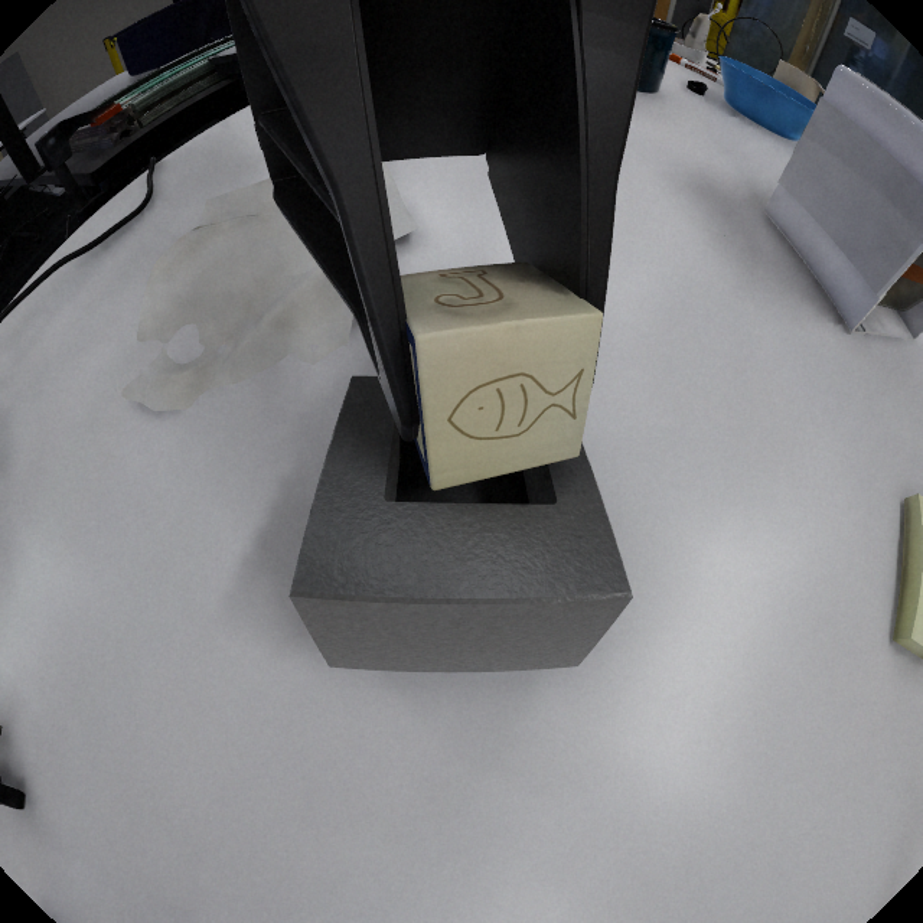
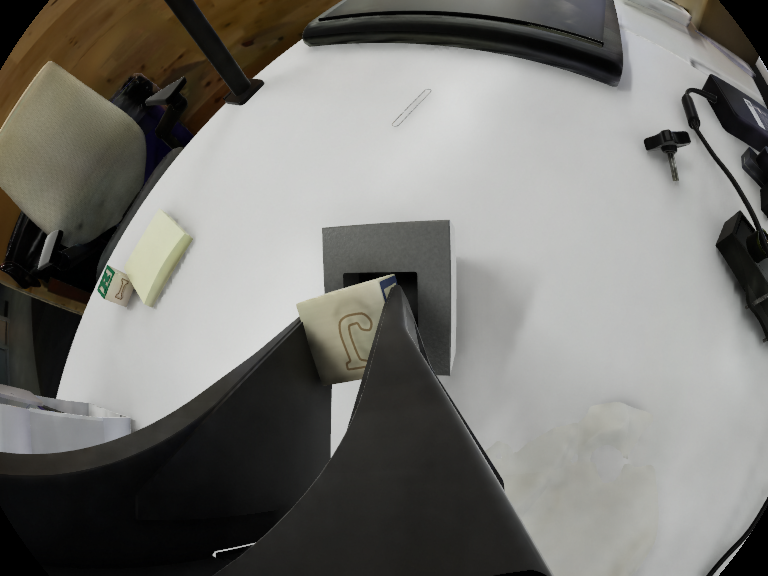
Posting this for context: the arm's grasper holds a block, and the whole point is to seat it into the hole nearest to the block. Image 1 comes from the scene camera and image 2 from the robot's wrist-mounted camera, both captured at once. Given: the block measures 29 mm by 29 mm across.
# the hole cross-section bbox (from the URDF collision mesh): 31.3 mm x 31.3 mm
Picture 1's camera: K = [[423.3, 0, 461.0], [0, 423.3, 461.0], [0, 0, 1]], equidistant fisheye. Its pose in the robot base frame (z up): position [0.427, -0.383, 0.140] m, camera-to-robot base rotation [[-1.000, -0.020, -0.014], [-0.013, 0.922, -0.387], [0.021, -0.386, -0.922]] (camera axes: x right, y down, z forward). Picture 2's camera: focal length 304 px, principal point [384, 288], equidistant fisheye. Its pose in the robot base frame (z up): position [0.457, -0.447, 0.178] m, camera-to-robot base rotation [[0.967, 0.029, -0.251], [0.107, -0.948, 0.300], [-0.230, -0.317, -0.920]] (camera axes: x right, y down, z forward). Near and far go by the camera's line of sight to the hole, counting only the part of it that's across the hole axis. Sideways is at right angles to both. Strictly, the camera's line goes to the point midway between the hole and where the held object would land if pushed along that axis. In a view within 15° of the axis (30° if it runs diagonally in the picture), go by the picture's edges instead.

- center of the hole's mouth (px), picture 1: [468, 445]
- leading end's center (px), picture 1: [484, 427]
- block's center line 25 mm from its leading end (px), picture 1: [483, 312]
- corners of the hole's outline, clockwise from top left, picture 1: [398, 399], [531, 404], [558, 504], [383, 501]
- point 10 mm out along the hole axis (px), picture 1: [472, 405]
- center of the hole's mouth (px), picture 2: [379, 311]
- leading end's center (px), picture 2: [370, 318]
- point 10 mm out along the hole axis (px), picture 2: [371, 315]
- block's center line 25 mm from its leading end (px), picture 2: [351, 334]
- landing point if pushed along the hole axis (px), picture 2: [372, 316]
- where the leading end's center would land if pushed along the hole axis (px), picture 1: [482, 438]

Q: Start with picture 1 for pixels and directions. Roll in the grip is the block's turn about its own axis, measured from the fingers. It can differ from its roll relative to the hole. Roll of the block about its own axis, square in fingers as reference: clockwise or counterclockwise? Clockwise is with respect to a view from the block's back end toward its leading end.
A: counterclockwise

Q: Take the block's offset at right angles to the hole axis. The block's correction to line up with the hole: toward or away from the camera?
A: Toward

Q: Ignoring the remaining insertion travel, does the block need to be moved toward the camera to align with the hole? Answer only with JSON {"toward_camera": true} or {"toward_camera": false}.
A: {"toward_camera": true}

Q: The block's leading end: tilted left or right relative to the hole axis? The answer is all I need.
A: right

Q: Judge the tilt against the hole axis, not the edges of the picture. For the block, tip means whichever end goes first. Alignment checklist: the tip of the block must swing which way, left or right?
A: left

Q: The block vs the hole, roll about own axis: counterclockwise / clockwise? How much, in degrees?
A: counterclockwise, 14.7°
